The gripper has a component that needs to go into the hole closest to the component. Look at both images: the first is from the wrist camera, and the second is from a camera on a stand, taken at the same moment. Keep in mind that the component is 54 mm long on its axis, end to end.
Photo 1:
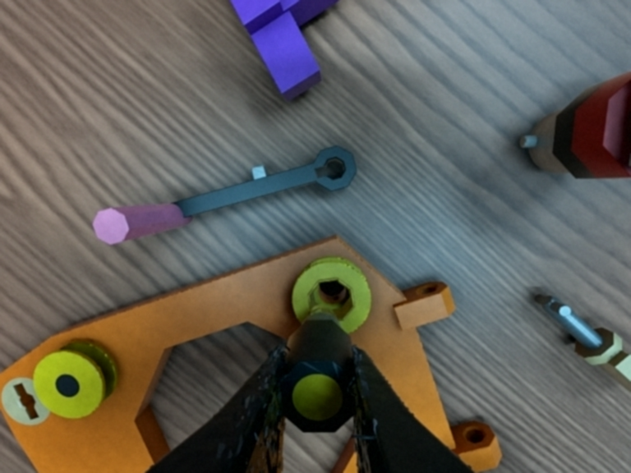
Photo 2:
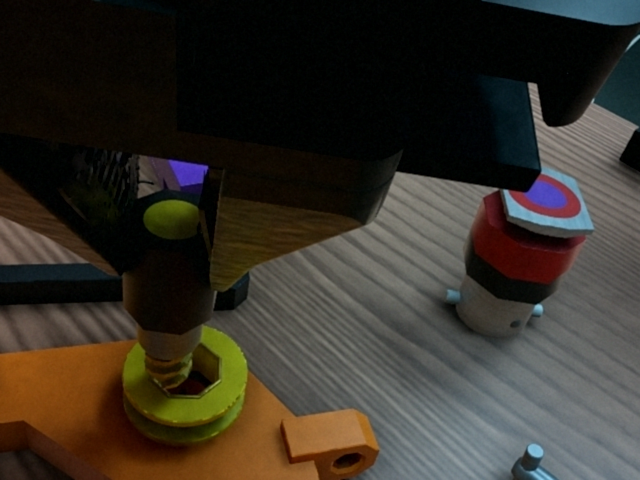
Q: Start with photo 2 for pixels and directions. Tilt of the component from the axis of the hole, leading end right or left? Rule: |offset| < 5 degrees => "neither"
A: neither

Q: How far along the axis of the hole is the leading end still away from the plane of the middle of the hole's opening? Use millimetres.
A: 4.1 mm

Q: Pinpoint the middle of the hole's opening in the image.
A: (186, 368)

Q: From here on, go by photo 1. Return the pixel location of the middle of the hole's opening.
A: (331, 300)

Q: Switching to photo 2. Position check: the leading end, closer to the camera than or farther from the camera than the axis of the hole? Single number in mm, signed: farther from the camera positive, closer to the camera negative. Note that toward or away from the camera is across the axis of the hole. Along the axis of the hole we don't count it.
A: -4.5

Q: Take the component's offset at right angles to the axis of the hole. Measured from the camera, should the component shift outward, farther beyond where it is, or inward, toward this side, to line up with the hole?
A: Outward

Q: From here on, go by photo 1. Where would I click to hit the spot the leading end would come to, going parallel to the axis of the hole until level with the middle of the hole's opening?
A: (322, 312)

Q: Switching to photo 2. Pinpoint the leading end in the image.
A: (167, 372)

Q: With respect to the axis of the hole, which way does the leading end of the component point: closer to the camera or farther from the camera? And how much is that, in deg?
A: 0 degrees

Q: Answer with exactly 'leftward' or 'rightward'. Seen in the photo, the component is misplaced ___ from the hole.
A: leftward

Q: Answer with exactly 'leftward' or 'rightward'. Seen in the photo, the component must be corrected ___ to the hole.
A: rightward

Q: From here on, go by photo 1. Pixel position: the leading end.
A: (321, 316)

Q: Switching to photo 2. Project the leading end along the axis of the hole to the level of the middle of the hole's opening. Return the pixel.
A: (167, 381)

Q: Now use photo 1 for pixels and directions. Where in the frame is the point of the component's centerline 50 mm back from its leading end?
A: (318, 389)

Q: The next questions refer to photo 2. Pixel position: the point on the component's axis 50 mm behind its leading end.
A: (174, 231)

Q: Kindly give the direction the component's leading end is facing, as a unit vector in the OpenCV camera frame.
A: [-0.17, 0.74, 0.65]
